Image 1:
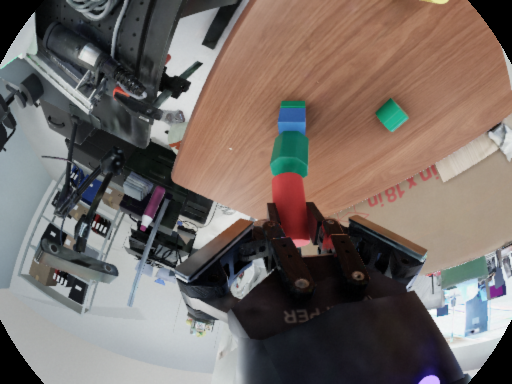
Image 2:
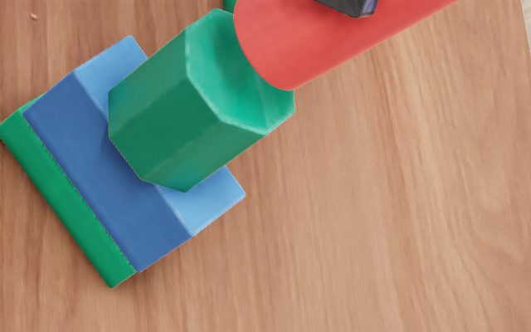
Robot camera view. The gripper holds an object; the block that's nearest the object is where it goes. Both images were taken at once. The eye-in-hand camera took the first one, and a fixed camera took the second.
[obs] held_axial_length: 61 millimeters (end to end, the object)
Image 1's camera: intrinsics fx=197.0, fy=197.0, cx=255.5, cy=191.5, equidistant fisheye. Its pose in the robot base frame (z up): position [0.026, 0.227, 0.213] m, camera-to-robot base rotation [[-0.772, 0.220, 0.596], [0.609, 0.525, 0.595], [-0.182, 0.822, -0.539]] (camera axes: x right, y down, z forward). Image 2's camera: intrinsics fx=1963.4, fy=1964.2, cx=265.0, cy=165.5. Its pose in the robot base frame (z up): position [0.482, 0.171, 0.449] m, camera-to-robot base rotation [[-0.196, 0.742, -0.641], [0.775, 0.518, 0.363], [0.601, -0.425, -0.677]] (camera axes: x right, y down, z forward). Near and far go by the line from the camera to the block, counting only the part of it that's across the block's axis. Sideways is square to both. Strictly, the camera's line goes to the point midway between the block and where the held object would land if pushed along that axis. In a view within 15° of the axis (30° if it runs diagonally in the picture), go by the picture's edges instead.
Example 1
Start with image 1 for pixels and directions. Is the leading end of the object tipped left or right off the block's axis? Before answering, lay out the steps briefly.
Leading end at [287, 180]
50 mm back along its center line: [291, 231]
If it were straight, that would be at [281, 229]
The difference has a component of 10.8 px right
At about 1.2 px/mm, that's 10.8 / 1.2 = 9.0 mm
Its back end leans asin(9.0 / 50) = 10° that way, so its leading end points left
So: Left

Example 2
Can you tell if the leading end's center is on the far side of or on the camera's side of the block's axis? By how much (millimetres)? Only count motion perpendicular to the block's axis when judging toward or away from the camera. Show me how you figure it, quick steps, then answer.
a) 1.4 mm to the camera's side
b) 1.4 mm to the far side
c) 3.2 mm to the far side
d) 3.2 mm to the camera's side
Image 1: leading end at [287, 180], block at [289, 170]
Image 2: leading end at [268, 42], block at [242, 69]
Let g be the gap along the axis, d the offset away from image 1's camera, and s the offset to the right in image 1
s ≈ -0.7 mm
In image 1 it looks 10.0 mm out along the axis: 0.76 g + 0.65 d = 10.0
In image 2 it looks -1.5 mm across the axis (down is positive): 0.99 d + 0.15 s = -1.5
Solving: g = 14.4 mm, d = -1.4 mm
So: a

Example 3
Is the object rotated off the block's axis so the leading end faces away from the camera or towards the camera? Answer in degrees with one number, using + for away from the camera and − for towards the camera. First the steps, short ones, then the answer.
If it were straight, the object would be seen about 53° from end-on
It's seen about 59° from end-on
Its back end leans 59 - 53 = 6° away from the camera, so its leading end points towards the camera
So: -6

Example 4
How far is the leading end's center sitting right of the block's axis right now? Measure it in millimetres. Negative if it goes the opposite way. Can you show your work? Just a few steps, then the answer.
Leading end at [287, 180], block at [289, 170]
Gap along the axis ≈ 14.3 mm
Pushed straight on, it lands at [288, 169]
Its miss has a component of 0.7 px left
Scale that way ≈ 1.0 px/mm
Offset = 0.7 / 1.0 = 0.7 mm
So: -0.7

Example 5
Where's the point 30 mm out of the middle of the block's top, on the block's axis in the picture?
[286, 195]

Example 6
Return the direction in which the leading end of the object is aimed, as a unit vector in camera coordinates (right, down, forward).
[0.00, -0.88, 0.47]

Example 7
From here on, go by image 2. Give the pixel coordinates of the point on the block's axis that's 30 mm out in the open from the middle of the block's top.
[308, 18]

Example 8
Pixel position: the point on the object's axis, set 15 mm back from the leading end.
[310, 18]

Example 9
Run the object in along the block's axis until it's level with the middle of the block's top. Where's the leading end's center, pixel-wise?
[237, 66]

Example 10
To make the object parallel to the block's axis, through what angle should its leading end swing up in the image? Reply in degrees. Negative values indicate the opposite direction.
-7

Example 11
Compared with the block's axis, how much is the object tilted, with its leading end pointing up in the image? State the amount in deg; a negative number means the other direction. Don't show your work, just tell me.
7
